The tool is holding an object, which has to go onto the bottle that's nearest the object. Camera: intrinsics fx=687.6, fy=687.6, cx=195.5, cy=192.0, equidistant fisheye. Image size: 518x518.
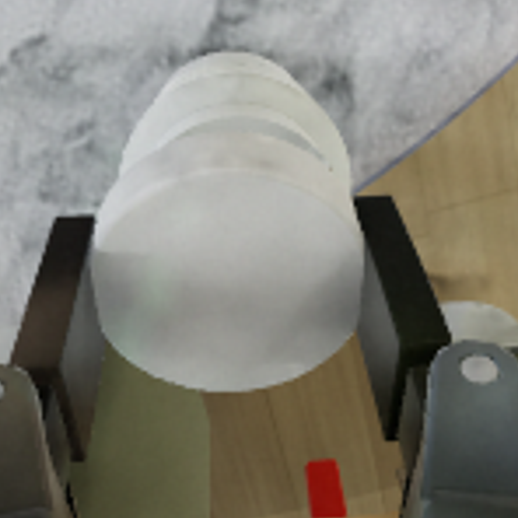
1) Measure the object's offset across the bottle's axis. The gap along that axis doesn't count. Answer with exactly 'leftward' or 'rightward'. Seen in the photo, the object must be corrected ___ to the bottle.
rightward

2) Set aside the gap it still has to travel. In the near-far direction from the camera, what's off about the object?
It's too far from the camera.

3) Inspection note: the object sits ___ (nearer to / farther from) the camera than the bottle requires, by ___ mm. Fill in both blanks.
Farther from, 1.6 mm

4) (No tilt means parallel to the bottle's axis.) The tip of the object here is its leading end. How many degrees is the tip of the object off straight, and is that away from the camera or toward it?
15°, toward the camera

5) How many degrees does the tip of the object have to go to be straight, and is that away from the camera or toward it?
15°, away from the camera
